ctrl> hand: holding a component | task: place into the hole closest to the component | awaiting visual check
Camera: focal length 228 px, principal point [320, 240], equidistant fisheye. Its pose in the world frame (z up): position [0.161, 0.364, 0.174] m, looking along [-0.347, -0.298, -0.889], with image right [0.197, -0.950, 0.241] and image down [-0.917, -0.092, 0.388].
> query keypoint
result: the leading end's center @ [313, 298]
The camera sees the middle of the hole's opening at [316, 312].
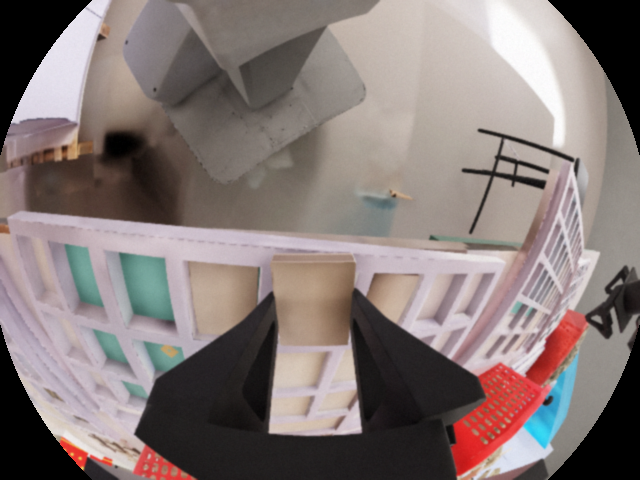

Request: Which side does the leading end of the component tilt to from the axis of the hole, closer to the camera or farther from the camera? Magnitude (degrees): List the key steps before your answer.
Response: Leading end at [313, 298]
10 mm back along its center line: [313, 310]
If it were straight, that would be at [318, 310]
The difference has a component of 1.4 px closer to the camera
At about 1.49 px/mm, that's 1.4 / 1.49 = 0.9 mm
Its tail end leans asin(0.9 / 10) = 5° that way, so its leading end points farther from the camera
Final answer: 5° farther
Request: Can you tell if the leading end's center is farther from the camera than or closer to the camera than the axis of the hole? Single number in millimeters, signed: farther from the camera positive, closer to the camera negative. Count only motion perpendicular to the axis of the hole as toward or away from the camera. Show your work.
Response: Leading end at [313, 298], hole at [316, 312]
Gap along the axis ≈ 6.9 mm
Pushed straight in, it lands at [310, 291]
Its miss has a component of 21.3 px closer to the camera
Scale that way ≈ 1.33 px/mm
Offset = 21.3 / 1.33 = 16.0 mm
Final answer: -16.0
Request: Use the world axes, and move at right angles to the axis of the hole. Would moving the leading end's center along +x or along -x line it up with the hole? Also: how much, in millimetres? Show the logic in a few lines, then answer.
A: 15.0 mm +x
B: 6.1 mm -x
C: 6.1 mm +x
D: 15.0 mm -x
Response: Move right ≈ -1.3 mm, along [0.44, -0.90, 0.00]
Move farther from the camera ≈ 16.0 mm, along [-0.90, -0.44, 0.00]
x: -1.3 × 0.44 + 16.0 × -0.9 = -15.0 mm
Final answer: D
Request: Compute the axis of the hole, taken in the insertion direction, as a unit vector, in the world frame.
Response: [0.00, 0.00, -1.00]
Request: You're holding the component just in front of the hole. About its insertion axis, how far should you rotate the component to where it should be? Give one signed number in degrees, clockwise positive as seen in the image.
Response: +11°
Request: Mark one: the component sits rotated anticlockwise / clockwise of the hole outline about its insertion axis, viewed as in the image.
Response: anticlockwise
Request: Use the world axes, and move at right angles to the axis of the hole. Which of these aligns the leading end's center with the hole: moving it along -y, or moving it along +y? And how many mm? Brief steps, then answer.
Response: Move right ≈ -1.3 mm, along [0.44, -0.90, 0.00]
Move farther from the camera ≈ 16.0 mm, along [-0.90, -0.44, 0.00]
y: -1.3 × -0.9 + 16.0 × -0.44 = -5.9 mm
Final answer: 5.9 mm -y
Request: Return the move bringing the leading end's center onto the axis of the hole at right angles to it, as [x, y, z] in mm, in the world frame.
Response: [-14.9, -5.9, 0.0]
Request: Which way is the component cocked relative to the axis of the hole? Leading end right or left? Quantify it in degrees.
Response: 12° right
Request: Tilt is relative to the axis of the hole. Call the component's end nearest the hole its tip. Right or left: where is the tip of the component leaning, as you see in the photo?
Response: right
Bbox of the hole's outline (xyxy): [277, 268, 360, 344]
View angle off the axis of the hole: 43°
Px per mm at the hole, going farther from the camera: 1.2
